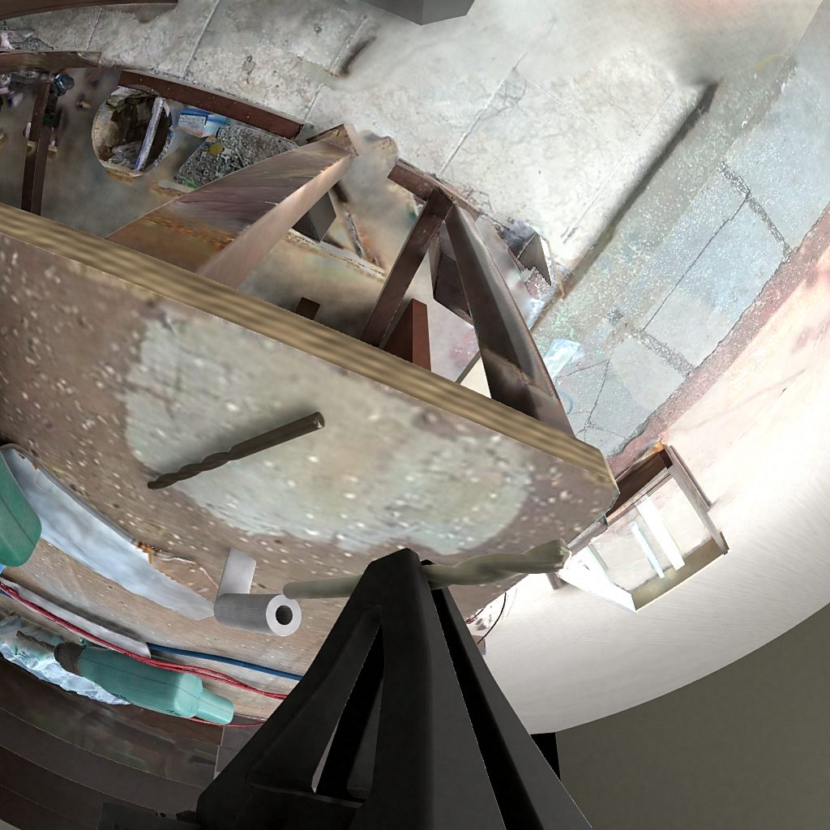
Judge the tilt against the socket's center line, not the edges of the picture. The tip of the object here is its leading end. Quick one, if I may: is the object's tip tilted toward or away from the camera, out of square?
Away
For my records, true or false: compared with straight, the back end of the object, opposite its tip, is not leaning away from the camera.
True
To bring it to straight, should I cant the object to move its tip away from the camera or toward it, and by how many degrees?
Tip toward the camera, 5°
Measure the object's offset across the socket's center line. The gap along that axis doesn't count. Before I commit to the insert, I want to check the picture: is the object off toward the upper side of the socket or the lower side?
It's off toward the upper side in the picture.
